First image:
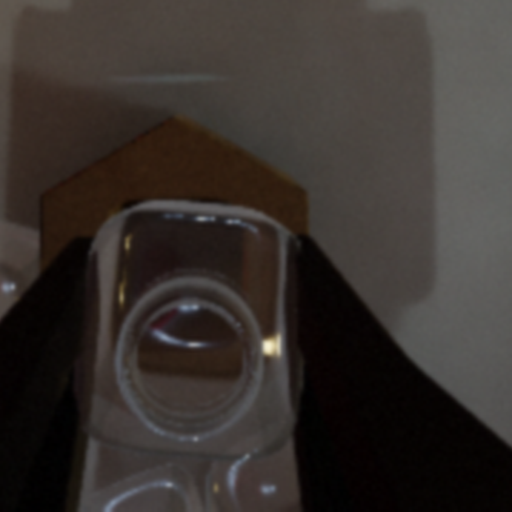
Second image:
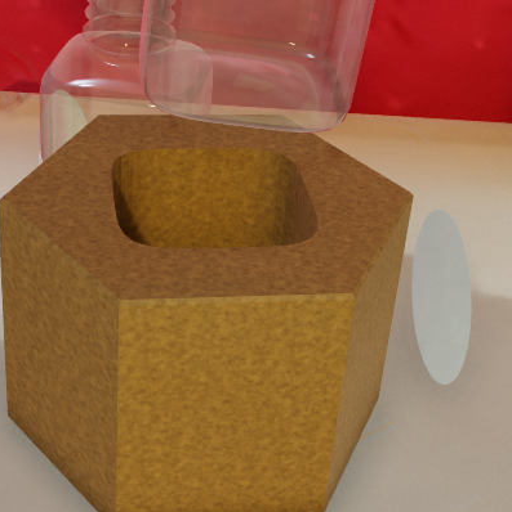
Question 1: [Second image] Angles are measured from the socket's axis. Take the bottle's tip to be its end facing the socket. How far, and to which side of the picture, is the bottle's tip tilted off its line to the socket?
5° to the left

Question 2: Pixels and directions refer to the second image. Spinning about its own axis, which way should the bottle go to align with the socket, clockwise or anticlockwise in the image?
It should go anticlockwise.

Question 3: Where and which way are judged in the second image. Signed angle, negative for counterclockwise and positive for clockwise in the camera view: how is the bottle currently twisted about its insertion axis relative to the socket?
6°

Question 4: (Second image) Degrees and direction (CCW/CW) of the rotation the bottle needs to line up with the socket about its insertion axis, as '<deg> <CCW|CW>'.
6 CCW

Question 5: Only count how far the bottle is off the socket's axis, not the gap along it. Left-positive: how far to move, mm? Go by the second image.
3 mm

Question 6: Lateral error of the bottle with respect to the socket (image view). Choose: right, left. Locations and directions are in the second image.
Right

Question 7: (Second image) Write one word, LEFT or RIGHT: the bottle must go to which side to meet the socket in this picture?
LEFT

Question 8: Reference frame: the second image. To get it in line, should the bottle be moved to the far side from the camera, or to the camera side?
To the far side from the camera, 5 mm.

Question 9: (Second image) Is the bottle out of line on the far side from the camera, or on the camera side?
On the camera side, 5 mm.
